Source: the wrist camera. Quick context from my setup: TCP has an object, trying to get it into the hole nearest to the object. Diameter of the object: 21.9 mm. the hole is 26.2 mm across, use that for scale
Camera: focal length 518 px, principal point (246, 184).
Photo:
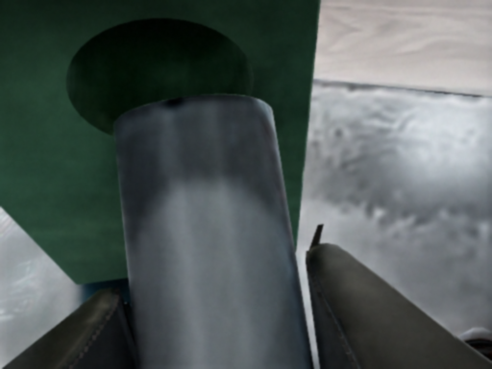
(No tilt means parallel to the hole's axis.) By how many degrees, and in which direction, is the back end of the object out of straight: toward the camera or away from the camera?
20°, away from the camera
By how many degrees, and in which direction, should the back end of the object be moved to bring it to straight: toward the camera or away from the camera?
20°, toward the camera
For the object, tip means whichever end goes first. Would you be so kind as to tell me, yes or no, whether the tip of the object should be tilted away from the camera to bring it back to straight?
Yes
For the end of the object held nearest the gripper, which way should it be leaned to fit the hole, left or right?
left
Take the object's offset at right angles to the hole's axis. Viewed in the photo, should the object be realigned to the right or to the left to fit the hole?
Left
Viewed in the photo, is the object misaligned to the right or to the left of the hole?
Right
